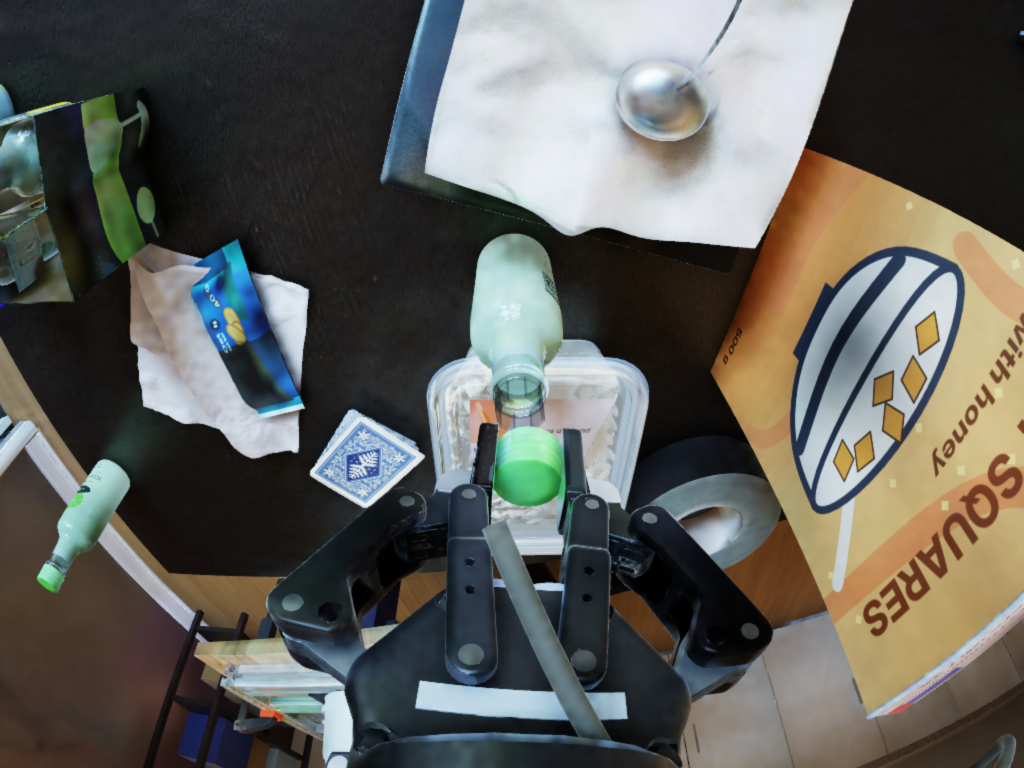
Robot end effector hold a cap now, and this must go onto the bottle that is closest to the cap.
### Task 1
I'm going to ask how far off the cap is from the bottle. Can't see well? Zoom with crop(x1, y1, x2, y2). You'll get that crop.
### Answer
crop(440, 360, 600, 520)
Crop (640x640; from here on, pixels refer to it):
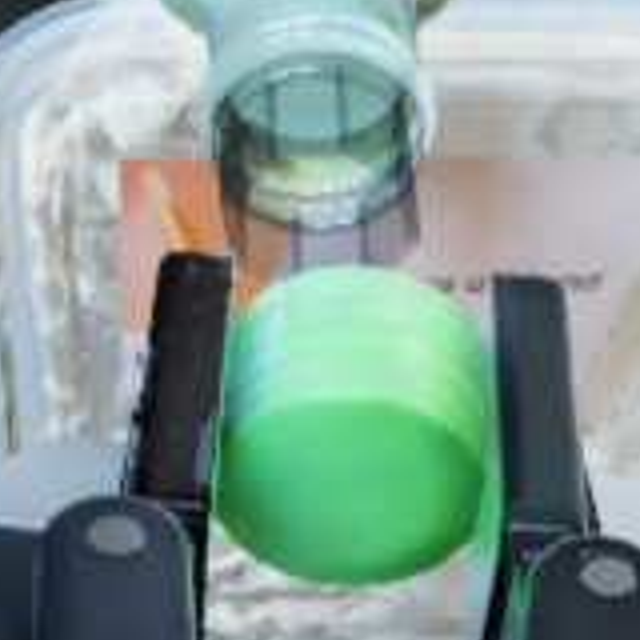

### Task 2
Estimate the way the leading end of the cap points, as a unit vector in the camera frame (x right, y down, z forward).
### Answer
[0.06, -0.58, 0.81]

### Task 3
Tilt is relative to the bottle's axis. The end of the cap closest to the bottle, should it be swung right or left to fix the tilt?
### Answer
It should be swung left.

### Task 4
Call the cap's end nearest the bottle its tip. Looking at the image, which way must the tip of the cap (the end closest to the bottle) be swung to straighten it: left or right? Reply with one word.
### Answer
left

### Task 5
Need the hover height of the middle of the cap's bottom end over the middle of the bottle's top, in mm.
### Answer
13.7 mm

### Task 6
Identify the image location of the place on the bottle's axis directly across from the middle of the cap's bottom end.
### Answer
(325, 313)

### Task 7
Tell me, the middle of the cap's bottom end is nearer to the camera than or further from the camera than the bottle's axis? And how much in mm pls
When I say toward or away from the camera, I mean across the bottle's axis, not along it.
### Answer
further, 6.9 mm

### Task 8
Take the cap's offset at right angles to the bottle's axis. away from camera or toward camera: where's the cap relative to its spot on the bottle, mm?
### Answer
away from camera, 6.9 mm

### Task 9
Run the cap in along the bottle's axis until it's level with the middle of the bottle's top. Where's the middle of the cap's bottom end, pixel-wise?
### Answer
(350, 274)

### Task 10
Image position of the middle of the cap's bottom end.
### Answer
(355, 365)

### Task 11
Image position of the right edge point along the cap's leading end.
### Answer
(488, 365)

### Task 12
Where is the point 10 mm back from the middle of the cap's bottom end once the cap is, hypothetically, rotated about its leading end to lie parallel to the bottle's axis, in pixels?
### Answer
(359, 438)
